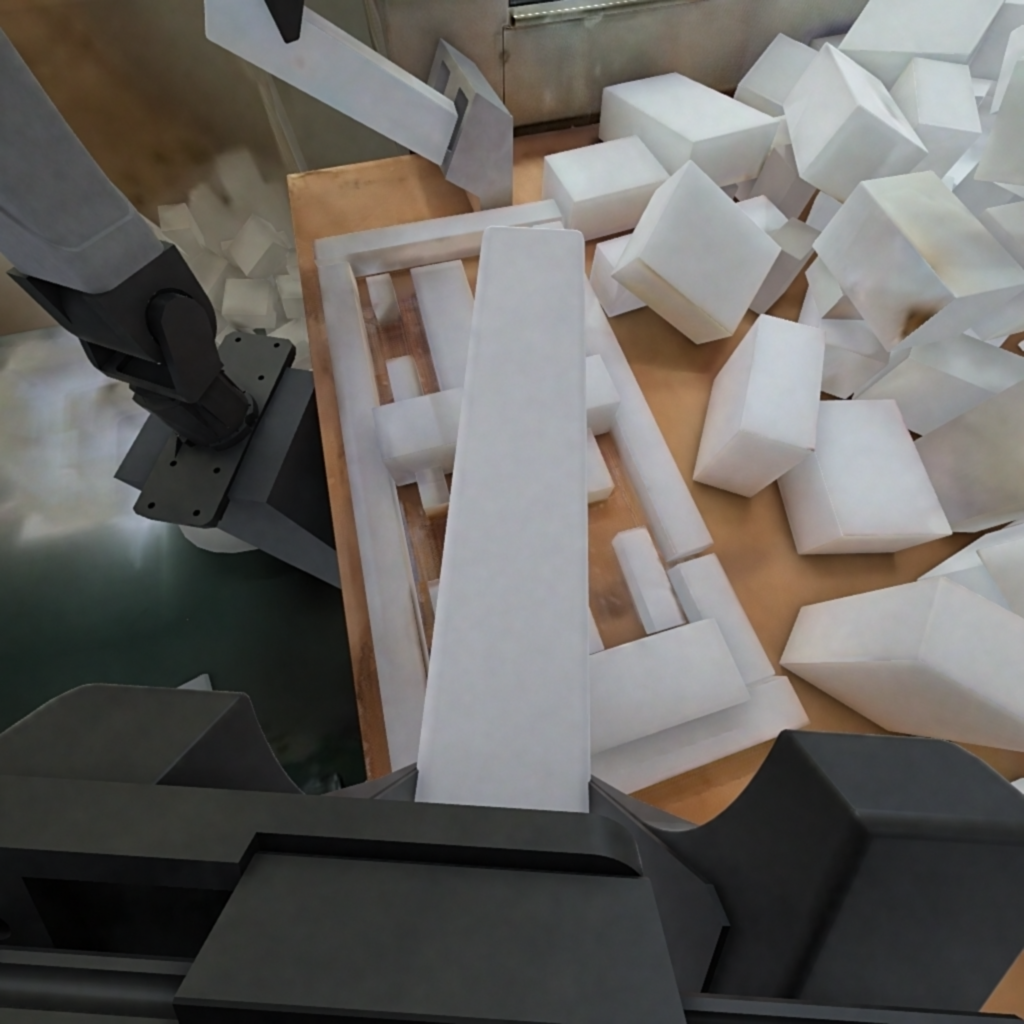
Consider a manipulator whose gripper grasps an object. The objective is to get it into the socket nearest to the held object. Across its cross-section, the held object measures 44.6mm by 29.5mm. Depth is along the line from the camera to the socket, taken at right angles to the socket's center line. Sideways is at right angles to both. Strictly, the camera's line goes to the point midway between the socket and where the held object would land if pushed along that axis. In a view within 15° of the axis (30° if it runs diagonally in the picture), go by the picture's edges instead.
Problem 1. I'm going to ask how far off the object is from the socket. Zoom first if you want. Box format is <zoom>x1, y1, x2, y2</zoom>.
<zoom>270, 20, 510, 260</zoom>
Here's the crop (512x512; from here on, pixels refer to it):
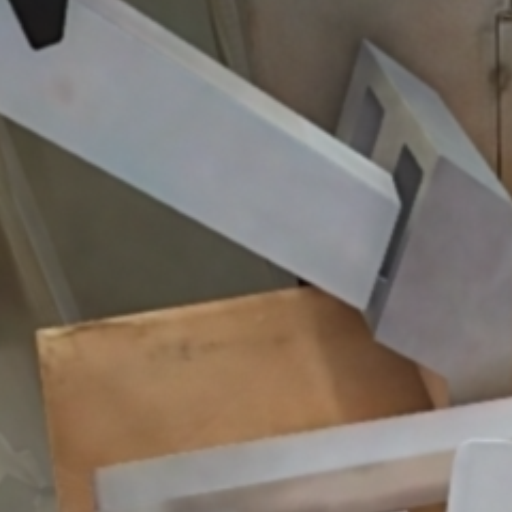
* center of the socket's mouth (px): (391, 223)
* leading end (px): (378, 246)
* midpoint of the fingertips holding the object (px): (49, 28)
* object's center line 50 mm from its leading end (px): (273, 183)
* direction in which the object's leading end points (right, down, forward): [0.84, 0.06, 0.54]
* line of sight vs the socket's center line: 70.1 degrees
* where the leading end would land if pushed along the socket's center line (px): (382, 248)
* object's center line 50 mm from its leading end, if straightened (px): (275, 183)
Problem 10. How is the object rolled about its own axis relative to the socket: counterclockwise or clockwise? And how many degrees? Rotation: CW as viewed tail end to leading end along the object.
clockwise, 4.5 degrees
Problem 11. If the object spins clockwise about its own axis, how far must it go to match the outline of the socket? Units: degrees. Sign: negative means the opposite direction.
-4.5
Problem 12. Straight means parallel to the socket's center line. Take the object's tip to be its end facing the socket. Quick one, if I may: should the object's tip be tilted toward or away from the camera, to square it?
Away
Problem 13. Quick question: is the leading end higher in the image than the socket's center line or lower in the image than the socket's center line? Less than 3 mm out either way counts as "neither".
lower
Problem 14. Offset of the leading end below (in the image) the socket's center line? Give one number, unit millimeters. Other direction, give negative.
+9.9
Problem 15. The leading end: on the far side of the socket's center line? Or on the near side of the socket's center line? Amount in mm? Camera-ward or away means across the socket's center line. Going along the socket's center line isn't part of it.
Hard to tell from this view: somewhere between 4.0 mm to the near side and 7.0 mm to the far side. A closer look or another angle would help.
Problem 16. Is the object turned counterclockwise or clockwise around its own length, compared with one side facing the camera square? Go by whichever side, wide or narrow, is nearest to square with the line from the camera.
clockwise
